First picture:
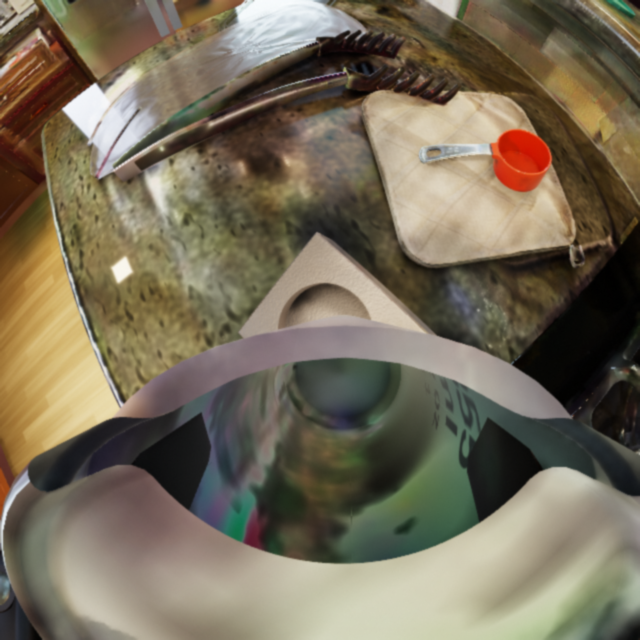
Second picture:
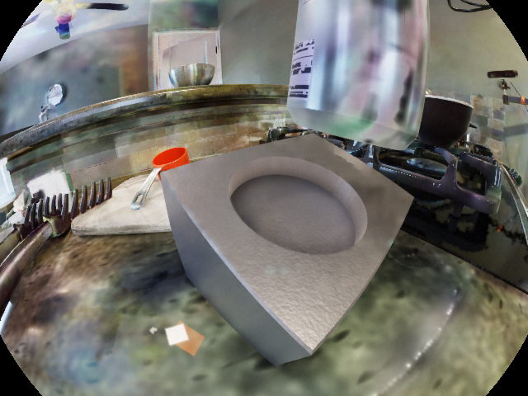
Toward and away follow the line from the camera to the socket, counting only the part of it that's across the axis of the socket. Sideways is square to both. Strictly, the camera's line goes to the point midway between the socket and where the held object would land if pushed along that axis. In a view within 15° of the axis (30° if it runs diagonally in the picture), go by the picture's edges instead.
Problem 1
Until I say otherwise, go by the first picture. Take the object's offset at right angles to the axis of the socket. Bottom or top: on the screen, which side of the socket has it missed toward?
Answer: bottom

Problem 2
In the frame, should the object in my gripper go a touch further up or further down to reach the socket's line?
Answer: up

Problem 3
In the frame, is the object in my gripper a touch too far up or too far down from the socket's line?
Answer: down

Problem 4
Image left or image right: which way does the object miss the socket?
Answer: Image right

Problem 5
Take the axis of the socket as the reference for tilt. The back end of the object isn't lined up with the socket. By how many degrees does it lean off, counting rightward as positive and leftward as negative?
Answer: +13.5°

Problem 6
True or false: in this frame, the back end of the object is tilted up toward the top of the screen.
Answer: True

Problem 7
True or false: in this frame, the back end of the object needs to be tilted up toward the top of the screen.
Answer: False
